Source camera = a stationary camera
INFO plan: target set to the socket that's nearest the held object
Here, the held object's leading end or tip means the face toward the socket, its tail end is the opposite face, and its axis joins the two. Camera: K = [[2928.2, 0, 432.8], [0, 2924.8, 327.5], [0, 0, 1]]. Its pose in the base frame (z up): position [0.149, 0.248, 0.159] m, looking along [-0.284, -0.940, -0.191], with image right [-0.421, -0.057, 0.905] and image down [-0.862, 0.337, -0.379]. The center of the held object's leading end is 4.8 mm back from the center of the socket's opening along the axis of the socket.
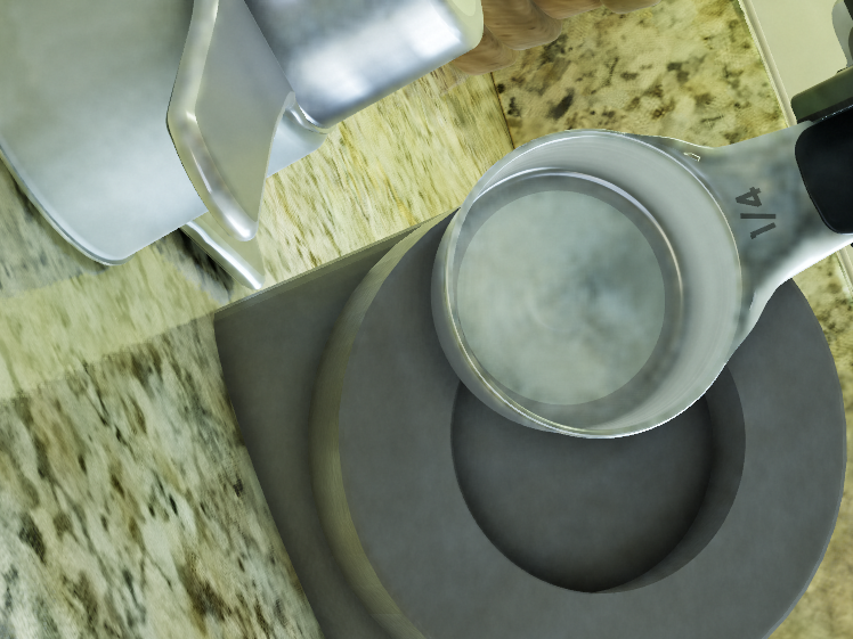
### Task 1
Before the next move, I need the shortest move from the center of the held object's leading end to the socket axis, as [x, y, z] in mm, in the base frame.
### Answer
[-27.6, 8.7, -1.9]
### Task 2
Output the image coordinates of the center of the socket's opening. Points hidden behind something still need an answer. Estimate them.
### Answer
(600, 436)
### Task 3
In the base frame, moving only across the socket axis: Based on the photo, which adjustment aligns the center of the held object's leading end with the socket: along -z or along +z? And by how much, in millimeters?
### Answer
1.9 mm -z
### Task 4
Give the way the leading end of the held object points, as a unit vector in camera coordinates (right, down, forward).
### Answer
[-0.23, 0.11, 0.97]
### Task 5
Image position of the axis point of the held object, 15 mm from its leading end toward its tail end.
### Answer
(581, 288)
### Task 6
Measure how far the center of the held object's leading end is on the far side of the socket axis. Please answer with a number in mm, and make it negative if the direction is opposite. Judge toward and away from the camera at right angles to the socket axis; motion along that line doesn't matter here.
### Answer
-2.6
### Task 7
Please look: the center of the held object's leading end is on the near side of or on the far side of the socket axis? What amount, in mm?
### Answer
2.6 mm to the near side
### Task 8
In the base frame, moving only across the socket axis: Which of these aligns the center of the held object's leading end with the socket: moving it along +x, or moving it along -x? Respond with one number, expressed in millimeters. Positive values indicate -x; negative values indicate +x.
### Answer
27.6
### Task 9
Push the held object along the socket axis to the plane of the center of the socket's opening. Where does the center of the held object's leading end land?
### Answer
(553, 300)
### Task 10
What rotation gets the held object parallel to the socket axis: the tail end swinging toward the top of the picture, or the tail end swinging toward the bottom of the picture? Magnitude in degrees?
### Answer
1.4° down
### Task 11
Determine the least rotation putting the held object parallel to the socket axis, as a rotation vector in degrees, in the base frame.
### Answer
[2, -1, 2]
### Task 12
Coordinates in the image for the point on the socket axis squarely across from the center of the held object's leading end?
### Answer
(608, 435)
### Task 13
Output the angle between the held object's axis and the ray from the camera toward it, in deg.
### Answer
17.0
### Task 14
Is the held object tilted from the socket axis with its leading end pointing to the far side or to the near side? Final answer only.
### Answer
far side
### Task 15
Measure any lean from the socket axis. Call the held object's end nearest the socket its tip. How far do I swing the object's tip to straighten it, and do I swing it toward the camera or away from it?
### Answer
2.8°, toward the camera
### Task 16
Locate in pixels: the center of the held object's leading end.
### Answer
(560, 297)
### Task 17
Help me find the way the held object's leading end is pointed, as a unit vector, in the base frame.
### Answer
[-0.27, -0.86, -0.43]
